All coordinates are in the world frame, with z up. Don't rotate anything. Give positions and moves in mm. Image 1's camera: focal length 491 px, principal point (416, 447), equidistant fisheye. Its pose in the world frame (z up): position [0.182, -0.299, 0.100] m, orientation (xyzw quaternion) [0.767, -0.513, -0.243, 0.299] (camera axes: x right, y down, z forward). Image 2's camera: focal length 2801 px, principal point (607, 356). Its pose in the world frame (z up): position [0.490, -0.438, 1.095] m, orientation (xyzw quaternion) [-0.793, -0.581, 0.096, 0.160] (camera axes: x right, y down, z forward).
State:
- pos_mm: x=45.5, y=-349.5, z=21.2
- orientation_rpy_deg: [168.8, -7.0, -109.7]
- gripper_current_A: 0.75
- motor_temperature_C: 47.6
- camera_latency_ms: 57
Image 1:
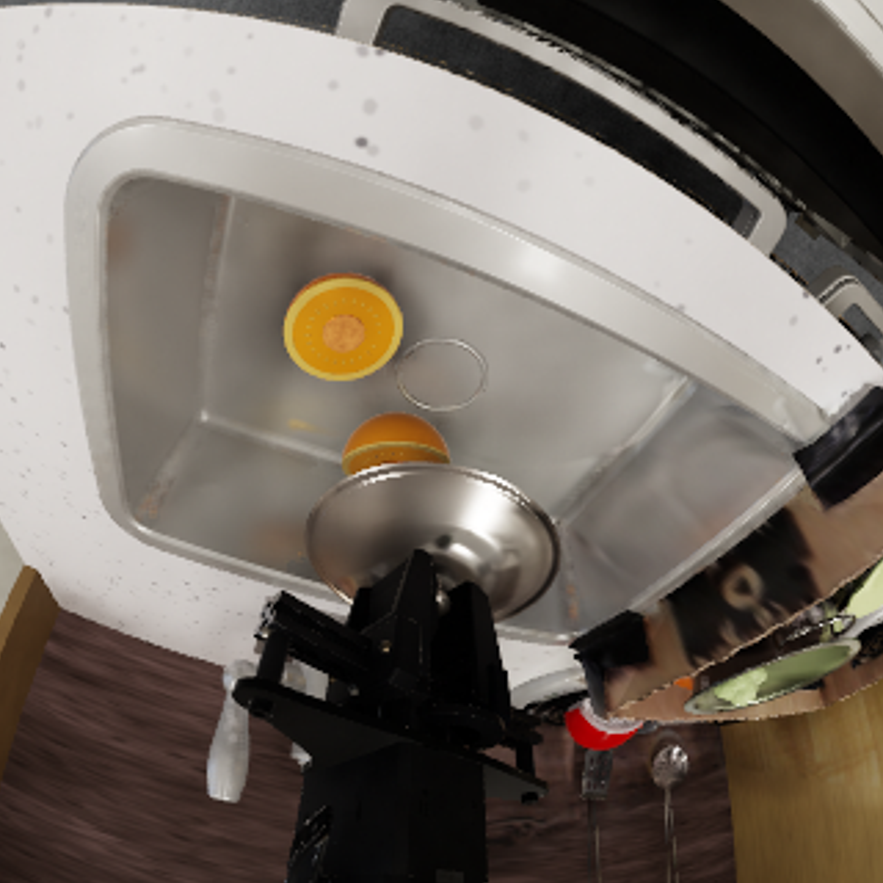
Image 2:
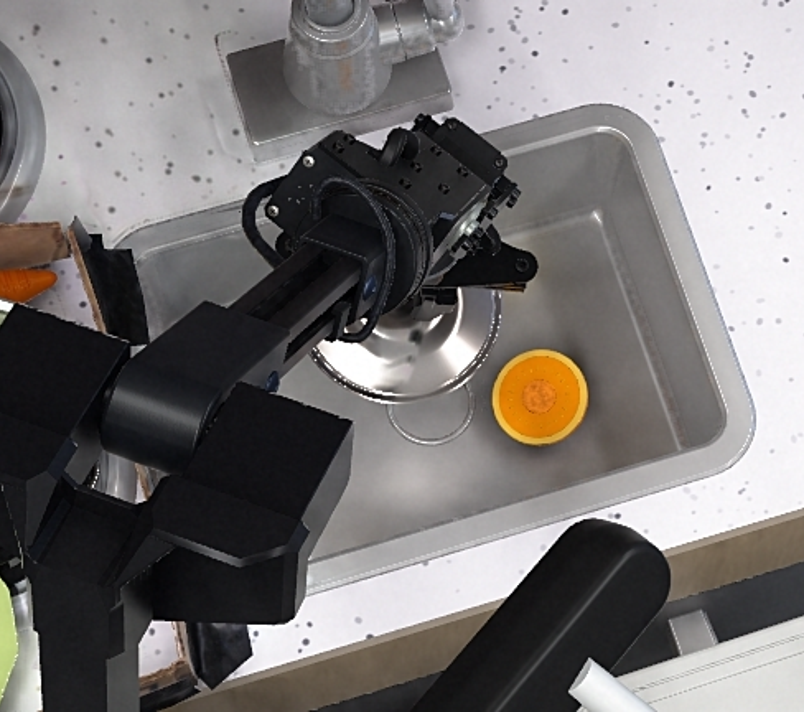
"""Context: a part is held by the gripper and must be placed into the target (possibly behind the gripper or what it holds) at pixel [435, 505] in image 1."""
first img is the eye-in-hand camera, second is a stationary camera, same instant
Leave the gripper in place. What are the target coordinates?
x=45.5, y=-349.5, z=21.2
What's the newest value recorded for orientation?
[168.8, -7.0, -109.7]
